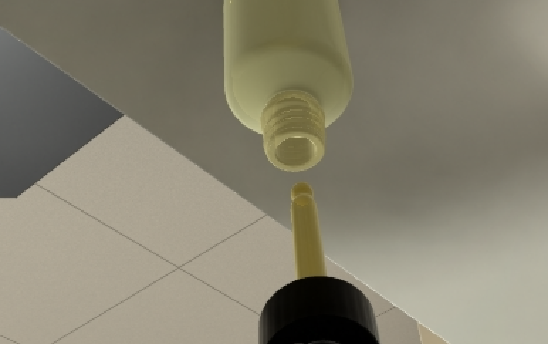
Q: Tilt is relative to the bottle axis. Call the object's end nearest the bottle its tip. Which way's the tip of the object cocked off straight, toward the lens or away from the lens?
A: Away
